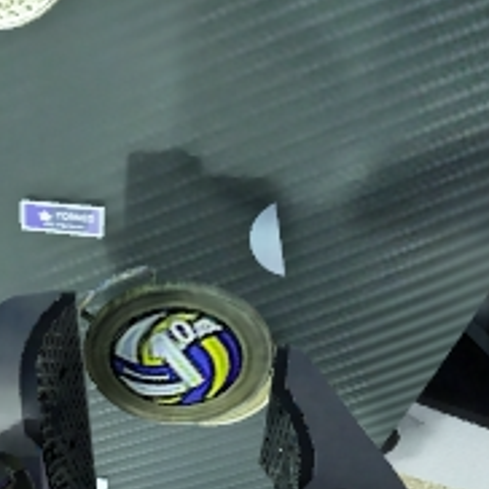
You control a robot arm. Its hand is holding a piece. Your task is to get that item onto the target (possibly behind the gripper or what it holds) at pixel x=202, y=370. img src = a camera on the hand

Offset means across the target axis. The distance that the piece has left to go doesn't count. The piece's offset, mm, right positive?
-7.2 mm
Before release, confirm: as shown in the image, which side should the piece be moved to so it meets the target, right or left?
Right
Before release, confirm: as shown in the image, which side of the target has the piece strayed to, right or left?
Left
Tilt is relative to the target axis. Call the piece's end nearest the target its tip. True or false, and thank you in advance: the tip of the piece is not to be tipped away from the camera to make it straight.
False
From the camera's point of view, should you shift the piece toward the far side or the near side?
The far side
